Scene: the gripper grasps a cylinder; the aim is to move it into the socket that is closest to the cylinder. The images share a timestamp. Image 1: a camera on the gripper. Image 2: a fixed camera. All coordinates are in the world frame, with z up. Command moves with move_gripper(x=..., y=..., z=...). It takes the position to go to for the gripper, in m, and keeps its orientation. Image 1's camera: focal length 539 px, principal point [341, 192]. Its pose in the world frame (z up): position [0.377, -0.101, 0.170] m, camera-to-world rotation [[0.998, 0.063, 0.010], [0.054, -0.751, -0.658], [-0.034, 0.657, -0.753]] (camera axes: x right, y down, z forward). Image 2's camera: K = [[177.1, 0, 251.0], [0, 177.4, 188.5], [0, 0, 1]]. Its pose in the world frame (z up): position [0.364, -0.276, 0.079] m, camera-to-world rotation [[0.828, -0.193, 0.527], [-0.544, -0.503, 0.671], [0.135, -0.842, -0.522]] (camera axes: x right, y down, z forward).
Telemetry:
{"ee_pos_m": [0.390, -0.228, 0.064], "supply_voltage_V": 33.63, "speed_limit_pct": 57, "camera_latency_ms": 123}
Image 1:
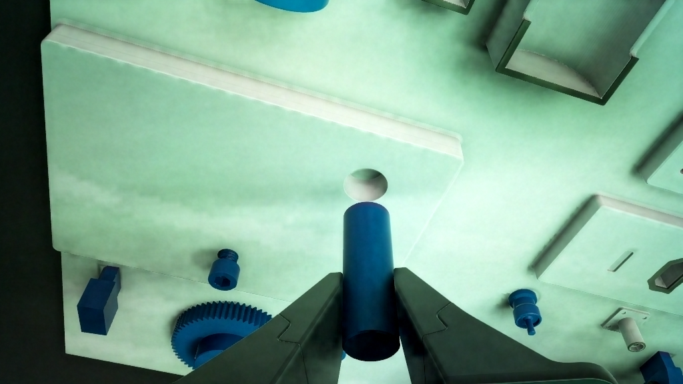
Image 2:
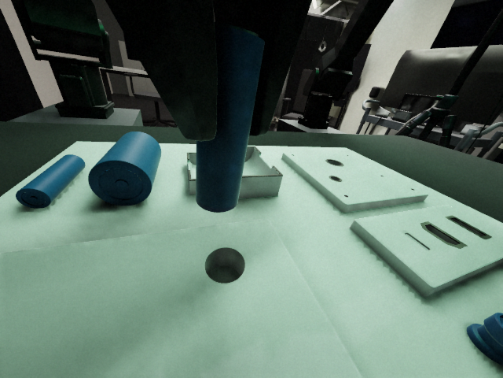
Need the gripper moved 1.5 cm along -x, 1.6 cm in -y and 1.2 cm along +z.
move_gripper(x=0.375, y=-0.244, z=0.076)
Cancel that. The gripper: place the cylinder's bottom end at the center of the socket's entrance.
move_gripper(x=0.390, y=-0.237, z=0.037)
